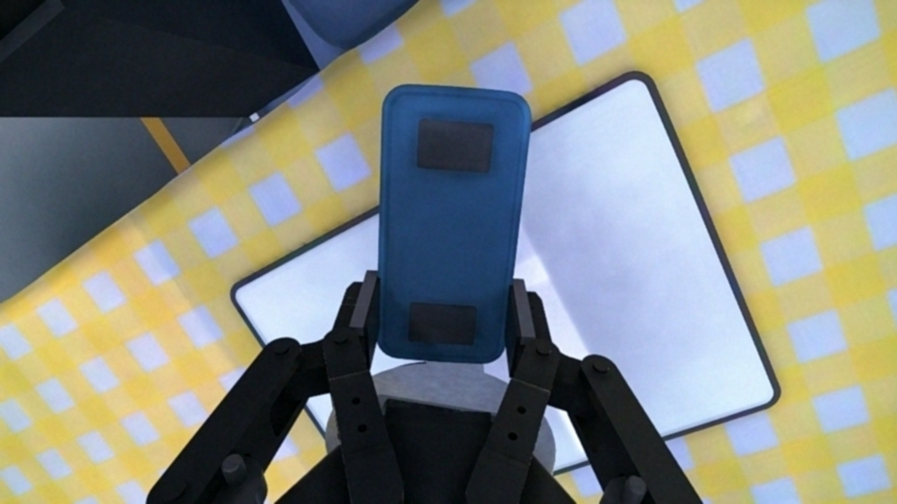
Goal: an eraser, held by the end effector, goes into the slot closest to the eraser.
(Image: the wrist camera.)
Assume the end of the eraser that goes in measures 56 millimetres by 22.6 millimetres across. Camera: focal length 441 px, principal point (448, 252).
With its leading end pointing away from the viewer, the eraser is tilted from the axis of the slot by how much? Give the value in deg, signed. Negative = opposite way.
-1
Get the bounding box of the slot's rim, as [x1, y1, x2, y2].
[371, 397, 507, 454]
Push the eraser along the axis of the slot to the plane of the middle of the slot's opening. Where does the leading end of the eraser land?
(435, 398)
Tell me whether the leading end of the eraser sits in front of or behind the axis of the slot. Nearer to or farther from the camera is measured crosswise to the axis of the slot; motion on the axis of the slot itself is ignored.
Behind
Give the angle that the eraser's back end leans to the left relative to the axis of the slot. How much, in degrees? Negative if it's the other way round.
1
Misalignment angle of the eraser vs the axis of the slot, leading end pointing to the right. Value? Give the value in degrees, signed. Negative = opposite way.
1
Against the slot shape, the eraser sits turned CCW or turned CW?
CCW
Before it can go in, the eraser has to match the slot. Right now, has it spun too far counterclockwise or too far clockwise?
counterclockwise
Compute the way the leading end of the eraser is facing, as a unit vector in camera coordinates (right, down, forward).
[-0.07, 0.96, 0.28]
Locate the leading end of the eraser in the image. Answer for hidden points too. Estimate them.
(439, 350)
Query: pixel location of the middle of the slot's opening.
(441, 424)
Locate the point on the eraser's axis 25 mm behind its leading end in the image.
(443, 300)
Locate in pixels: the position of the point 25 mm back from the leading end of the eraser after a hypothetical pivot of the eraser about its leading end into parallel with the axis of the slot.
(444, 300)
